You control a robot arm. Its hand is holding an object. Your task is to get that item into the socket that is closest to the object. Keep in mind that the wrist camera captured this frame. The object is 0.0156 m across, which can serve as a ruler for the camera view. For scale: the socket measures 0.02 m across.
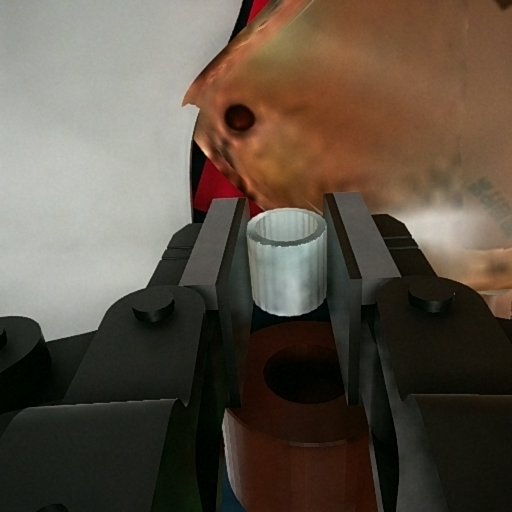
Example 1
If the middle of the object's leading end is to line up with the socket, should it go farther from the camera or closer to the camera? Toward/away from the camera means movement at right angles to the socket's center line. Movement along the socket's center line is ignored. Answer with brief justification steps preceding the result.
Leading end at (289, 294), socket at (308, 371)
Gap along the axis ≈ 19.1 mm
Pushed straight in, it lands at (291, 366)
Its miss has a component of 5.4 px farther from the camera
Scale that way ≈ 2.92 px/mm
Offset = 5.4 / 2.92 = 1.8 mm
Final answer: closer

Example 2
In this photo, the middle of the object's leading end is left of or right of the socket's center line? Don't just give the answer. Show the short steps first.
Leading end at (289, 294), socket at (308, 371)
Gap along the axis ≈ 19.1 mm
Pushed straight in, it lands at (291, 366)
Its miss has a component of 16.5 px left
Scale that way ≈ 4.44 px/mm
Offset = 16.5 / 4.44 = 3.7 mm
Final answer: left

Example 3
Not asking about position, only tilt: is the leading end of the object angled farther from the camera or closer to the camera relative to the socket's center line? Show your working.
If it were straight, the object would be seen about 59° from end-on
It's seen about 53° from end-on
Its back end leans 59 - 53 = 6° closer to the camera, so its leading end points farther from the camera
Final answer: farther
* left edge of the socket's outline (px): (263, 371)
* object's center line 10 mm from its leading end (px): (287, 254)
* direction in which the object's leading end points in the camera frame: [0.07, 0.84, 0.53]
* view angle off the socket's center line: 50 deg
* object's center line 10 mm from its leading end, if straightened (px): (287, 251)
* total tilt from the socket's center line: 6 deg
